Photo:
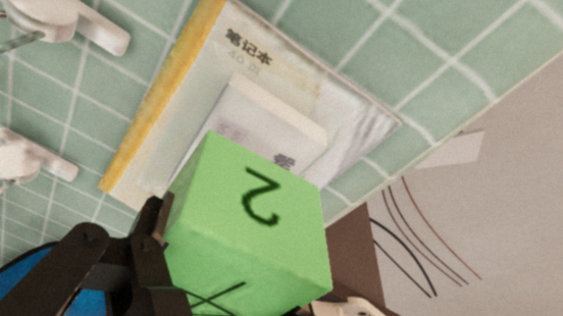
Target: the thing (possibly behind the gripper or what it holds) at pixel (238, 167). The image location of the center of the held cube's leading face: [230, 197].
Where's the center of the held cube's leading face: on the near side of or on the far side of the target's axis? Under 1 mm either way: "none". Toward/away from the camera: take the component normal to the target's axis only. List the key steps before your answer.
Leading end at [230, 197], target at [238, 167]
Gap along the axis ≈ 39.7 mm
Pushed straight on, it lands at [240, 155]
Its miss has a component of 12.9 px to the near side
Scale that way ≈ 1.1 px/mm
Offset = 12.9 / 1.1 = 11.7 mm
Answer: Near side
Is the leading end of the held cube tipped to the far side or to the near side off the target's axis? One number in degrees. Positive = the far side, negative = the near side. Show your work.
If it were straight, the held cube would be seen about 48° from end-on
It's seen about 43° from end-on
Its tail end leans 48 - 43 = 5° to the near side, so its leading end points to the far side
Answer: 5
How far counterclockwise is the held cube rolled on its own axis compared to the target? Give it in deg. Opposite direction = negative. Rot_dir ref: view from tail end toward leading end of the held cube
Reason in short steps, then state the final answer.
Across its leading end, its midline runs from [180, 170] to [277, 223]
Matched to the target, that would run from [178, 171] to [278, 221]
So it's rolled about 3° clockwise
Answer: -3
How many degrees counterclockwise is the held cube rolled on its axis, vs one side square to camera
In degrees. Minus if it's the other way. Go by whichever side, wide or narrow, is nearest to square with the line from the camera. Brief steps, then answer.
Across its leading end, its midline runs from [180, 170] to [277, 223]
Square to the camera, that would run from [174, 187] to [287, 207]
So it's rolled about 25° clockwise
Answer: -25
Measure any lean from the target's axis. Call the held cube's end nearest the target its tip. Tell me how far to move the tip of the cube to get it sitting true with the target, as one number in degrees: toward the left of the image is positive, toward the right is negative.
-2°
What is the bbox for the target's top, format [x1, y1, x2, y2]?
[160, 75, 339, 229]
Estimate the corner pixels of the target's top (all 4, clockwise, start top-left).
[225, 75], [339, 142], [246, 229], [160, 187]
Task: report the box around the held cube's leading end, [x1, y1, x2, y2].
[154, 122, 319, 252]
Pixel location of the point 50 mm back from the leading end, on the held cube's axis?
[218, 269]
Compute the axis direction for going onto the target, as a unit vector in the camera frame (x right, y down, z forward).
[0.18, -0.68, 0.71]
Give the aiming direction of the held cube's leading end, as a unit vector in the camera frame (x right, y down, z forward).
[0.13, -0.63, 0.77]
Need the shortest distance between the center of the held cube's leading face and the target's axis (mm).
11.8 mm
